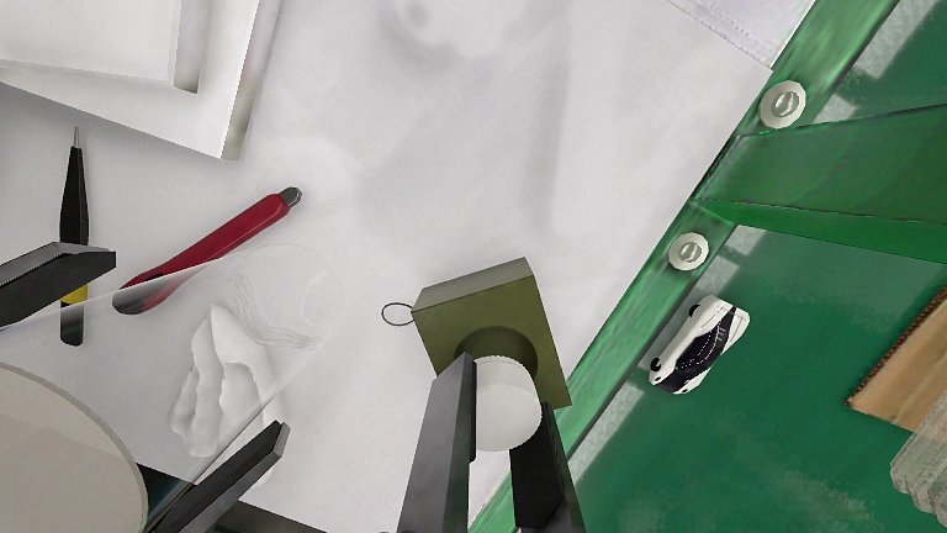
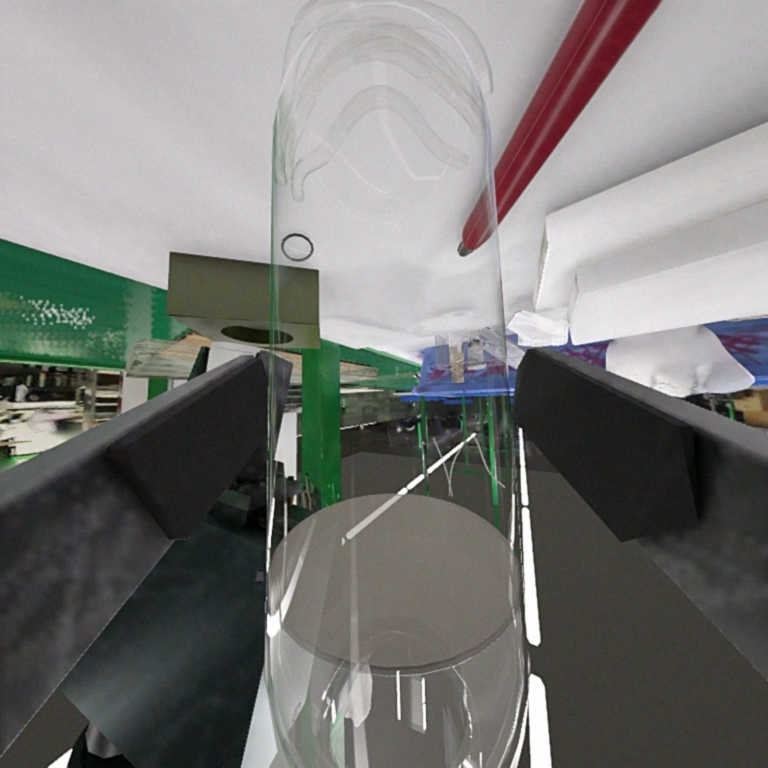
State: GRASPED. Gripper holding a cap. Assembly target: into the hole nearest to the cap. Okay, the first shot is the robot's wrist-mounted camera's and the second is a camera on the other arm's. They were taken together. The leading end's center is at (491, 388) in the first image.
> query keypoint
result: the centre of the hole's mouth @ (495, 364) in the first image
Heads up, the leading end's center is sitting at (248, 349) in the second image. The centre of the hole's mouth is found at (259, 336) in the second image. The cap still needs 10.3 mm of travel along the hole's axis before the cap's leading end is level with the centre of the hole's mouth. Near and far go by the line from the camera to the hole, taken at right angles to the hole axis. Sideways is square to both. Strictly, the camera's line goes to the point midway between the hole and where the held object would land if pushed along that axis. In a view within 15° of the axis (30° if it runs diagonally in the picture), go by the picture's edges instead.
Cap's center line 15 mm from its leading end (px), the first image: (496, 414)
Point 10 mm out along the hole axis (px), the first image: (496, 376)
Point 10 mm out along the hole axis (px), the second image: (259, 350)
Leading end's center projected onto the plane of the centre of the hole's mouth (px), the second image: (248, 334)
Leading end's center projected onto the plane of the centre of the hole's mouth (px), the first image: (491, 375)
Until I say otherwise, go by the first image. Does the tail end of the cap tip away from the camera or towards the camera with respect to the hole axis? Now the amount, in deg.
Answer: Away, 7.1°
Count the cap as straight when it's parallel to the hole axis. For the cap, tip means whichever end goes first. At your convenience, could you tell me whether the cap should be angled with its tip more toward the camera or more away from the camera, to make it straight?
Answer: Away
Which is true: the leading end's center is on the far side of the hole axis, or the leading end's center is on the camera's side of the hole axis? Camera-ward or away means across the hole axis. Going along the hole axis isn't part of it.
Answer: Far side
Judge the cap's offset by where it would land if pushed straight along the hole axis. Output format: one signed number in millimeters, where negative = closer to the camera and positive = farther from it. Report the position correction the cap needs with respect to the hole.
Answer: -6.1
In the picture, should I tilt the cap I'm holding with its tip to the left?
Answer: No
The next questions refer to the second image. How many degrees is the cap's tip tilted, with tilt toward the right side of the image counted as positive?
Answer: 7.0°
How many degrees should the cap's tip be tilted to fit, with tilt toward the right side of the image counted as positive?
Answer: -7.0°
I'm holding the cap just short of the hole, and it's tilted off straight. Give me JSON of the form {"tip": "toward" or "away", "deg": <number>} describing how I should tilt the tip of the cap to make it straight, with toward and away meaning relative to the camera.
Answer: {"tip": "away", "deg": 5.2}
